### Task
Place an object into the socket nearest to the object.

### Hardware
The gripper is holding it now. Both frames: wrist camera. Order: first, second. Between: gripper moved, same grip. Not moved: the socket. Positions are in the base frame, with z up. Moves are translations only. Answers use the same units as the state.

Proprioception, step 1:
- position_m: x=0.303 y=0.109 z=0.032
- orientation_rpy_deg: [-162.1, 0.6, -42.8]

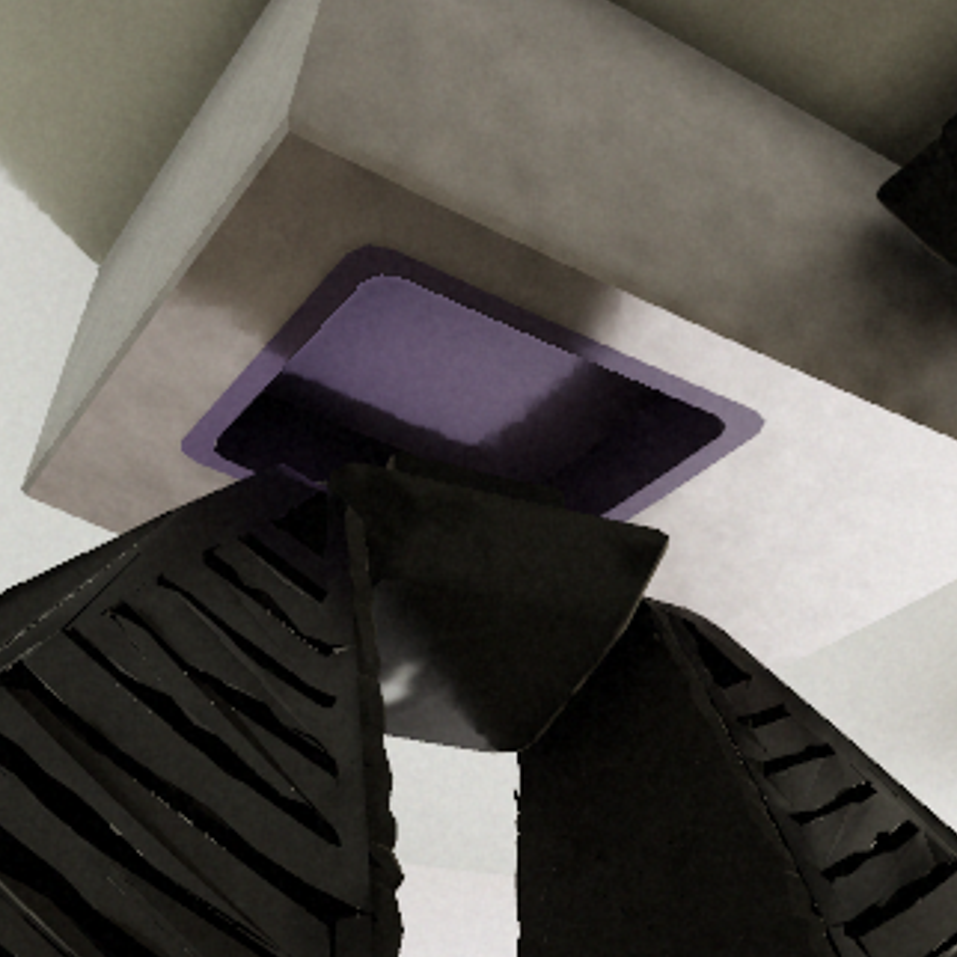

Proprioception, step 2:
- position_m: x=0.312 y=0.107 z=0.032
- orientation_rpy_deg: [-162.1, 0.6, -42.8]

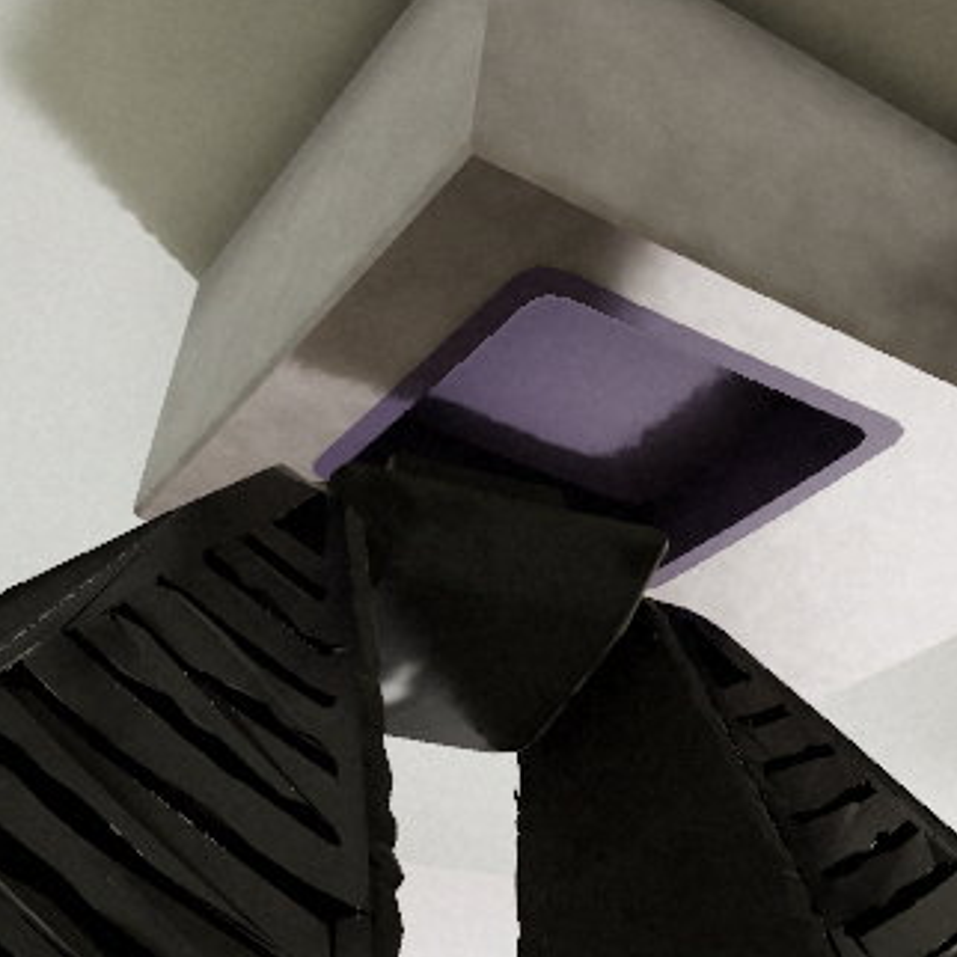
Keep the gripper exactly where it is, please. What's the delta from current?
x=0.000 y=0.000 z=0.000
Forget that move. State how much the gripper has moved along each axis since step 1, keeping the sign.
x=0.009 y=-0.002 z=0.000
